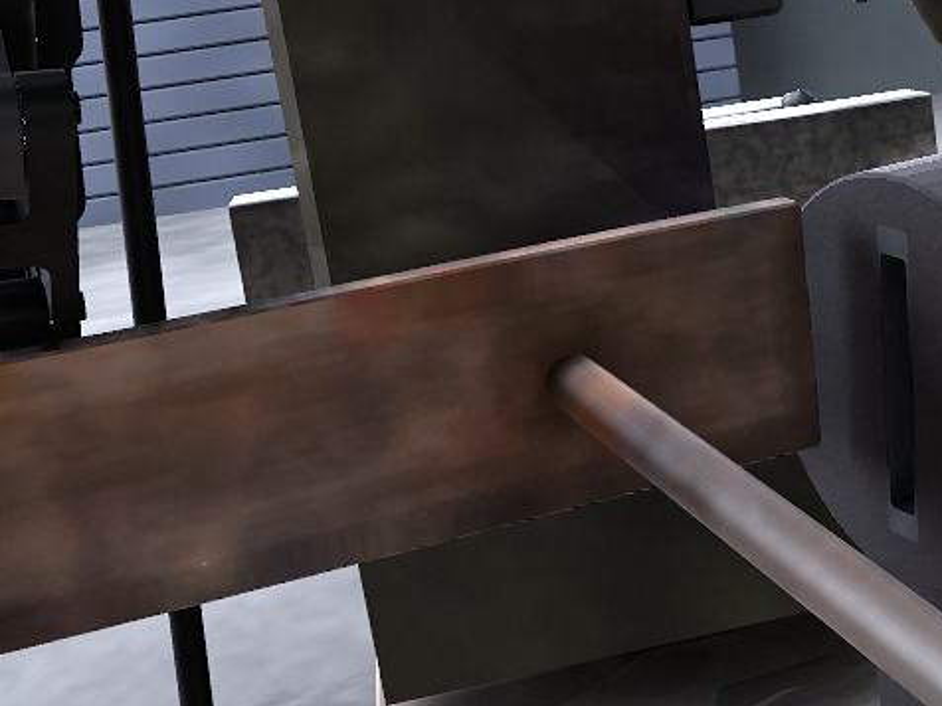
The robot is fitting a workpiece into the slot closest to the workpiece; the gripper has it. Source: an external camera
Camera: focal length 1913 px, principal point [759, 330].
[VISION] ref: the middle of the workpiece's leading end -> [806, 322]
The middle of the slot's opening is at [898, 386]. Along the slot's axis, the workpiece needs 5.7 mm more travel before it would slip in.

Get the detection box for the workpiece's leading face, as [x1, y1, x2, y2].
[789, 195, 823, 446]
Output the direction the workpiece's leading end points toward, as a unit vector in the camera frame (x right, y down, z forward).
[0.90, -0.20, 0.39]
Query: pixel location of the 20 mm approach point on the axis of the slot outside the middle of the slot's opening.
[815, 412]
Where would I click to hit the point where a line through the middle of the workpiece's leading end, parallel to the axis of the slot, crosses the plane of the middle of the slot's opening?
[829, 316]
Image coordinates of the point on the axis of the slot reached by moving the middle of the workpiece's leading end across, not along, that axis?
[874, 393]
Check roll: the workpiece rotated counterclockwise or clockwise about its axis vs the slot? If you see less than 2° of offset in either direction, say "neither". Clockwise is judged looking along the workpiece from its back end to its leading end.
neither
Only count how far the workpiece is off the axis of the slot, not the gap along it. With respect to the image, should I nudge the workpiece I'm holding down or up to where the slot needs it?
down
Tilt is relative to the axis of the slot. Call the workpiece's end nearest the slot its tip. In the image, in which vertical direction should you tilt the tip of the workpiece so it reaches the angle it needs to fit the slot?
Up
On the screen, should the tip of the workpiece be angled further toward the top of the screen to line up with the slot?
Yes
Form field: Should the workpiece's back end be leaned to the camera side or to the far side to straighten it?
The back end should be leaned 10° to the camera side.
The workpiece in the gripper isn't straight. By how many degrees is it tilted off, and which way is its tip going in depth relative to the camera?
10°, tip toward the camera
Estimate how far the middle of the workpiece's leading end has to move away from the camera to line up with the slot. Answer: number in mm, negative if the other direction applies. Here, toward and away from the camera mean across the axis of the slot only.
-14.9
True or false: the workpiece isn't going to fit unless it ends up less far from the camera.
True
